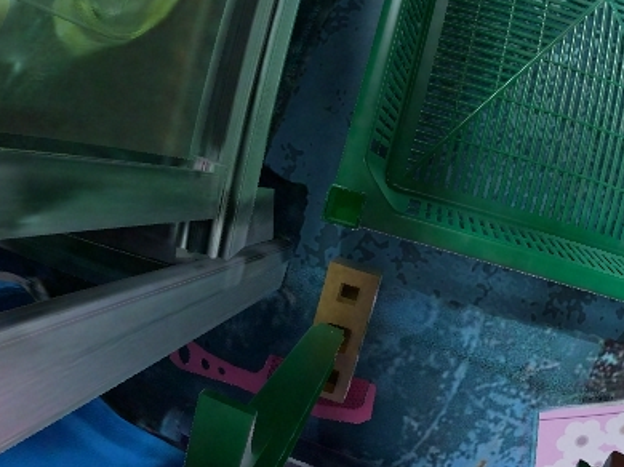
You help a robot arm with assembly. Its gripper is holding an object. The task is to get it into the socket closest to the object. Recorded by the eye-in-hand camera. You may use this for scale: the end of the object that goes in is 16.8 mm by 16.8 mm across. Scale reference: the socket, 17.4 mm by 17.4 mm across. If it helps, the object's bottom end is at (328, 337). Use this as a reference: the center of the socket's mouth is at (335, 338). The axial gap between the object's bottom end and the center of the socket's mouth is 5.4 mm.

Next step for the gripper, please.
Twist the object 3° anticlockwise, as seen from its rear end. Move the object 3.7 mm to the right and 1.9 mm toward the bottom of the picture. Then slide it straight in.
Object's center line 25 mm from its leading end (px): (320, 350)
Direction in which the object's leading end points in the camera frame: [0.18, -0.10, 0.98]
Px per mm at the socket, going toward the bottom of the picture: 1.5
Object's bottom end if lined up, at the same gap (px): (334, 340)
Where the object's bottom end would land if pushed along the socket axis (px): (329, 334)
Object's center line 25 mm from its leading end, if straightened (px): (319, 349)
